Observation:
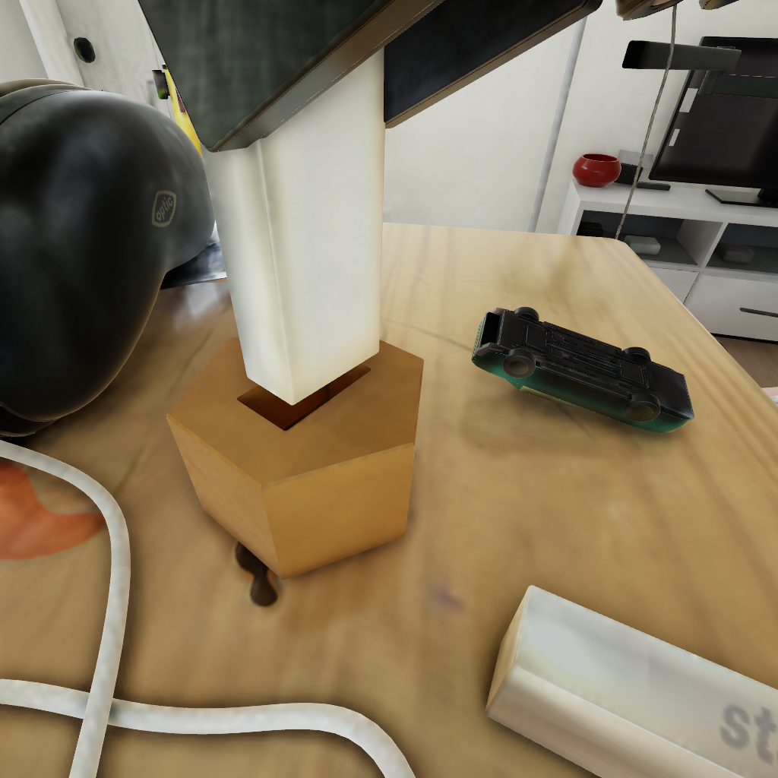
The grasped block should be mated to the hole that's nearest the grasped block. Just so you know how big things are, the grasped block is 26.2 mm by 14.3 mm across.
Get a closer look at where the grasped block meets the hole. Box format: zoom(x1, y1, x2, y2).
zoom(70, 100, 540, 570)
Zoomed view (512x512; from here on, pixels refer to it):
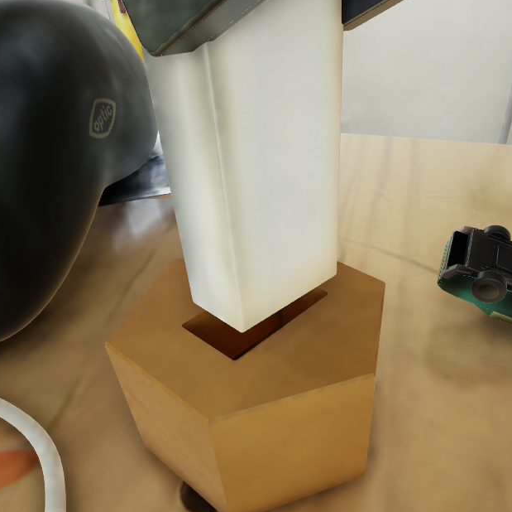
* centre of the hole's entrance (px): (258, 308)
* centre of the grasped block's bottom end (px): (268, 288)
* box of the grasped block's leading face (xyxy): [191, 252, 337, 335]
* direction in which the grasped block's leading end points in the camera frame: [-0.04, 0.79, 0.61]
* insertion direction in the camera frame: [-0.04, 0.78, 0.63]
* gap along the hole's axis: 7.4 mm
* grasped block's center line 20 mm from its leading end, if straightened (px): (260, 194)
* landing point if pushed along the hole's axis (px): (271, 317)
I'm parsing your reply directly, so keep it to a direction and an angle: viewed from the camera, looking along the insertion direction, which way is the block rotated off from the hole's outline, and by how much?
clockwise 2°
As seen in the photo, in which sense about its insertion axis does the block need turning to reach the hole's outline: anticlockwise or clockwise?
anticlockwise
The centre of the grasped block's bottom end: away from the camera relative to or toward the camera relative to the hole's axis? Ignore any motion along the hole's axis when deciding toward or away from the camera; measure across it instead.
toward
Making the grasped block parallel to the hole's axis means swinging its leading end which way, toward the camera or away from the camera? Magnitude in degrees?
1° away
